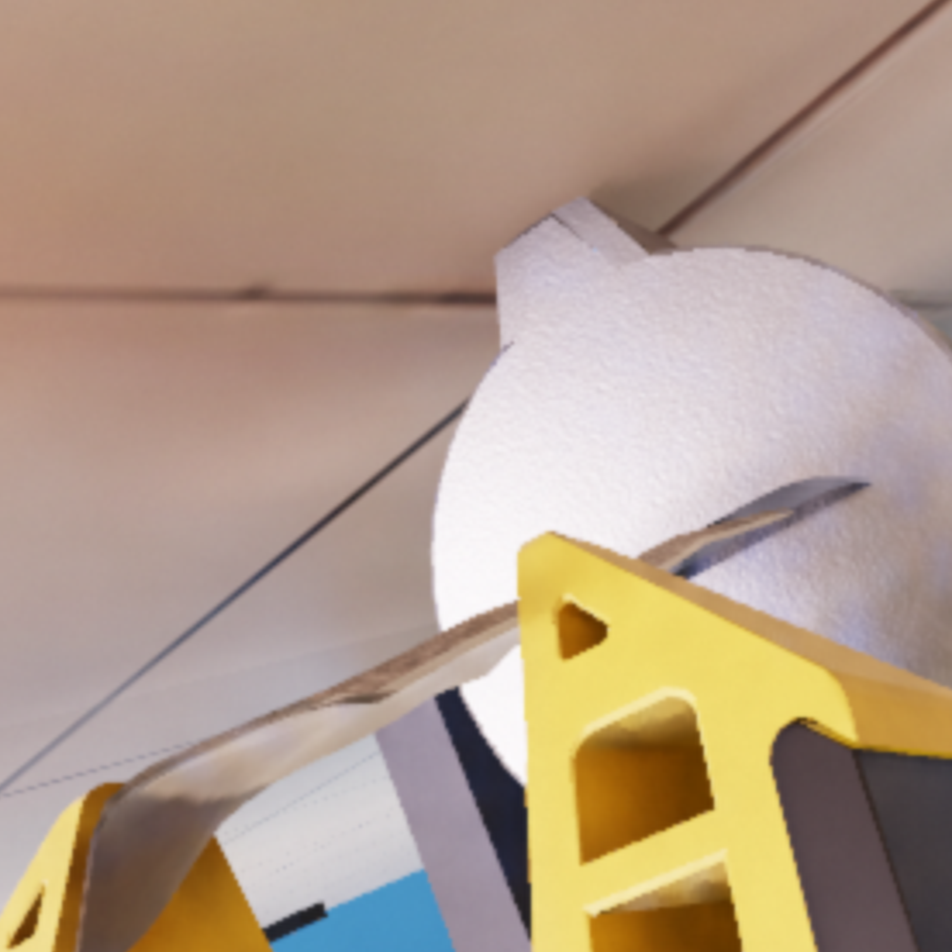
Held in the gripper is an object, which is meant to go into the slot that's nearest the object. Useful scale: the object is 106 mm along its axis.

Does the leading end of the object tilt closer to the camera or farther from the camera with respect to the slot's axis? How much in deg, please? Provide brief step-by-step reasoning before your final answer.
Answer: Leading end at [626, 583]
50 mm back along its center line: [477, 657]
If it were straight, that would be at [452, 598]
The difference has a component of 19.0 px closer to the camera
At about 7.41 px/mm, that's 19.0 / 7.41 = 2.6 mm
Its tail end leans asin(2.6 / 50) = 3° that way, so its leading end points farther from the camera
Answer: farther, 3°
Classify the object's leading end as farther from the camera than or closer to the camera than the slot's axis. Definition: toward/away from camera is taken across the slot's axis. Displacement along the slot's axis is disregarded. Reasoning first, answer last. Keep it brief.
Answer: Leading end at [626, 583], slot at [695, 553]
Gap along the axis ≈ 8.6 mm
Pushed straight in, it lands at [649, 581]
Its miss has a component of 48.3 px farther from the camera
Scale that way ≈ 6.05 px/mm
Offset = 48.3 / 6.05 = 8.0 mm
Answer: farther
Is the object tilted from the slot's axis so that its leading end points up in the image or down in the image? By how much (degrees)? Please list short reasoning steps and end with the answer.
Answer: Leading end at [626, 583]
50 mm back along its center line: [477, 657]
If it were straight, that would be at [452, 598]
The difference has a component of 60.5 px down in the image
At about 8.81 px/mm, that's 60.5 / 8.81 = 6.9 mm
Its tail end leans asin(6.9 / 50) = 8° that way, so its leading end points up in the image
Answer: up, 8°
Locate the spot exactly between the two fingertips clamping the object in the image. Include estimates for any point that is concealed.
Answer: [340, 676]
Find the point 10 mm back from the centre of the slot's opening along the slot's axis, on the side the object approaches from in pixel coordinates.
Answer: [670, 554]
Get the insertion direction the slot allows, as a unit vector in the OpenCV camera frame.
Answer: [0.49, 0.11, 0.87]
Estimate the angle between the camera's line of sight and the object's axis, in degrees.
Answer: 23°
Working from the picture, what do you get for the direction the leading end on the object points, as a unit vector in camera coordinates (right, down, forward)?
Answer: [0.43, -0.02, 0.90]
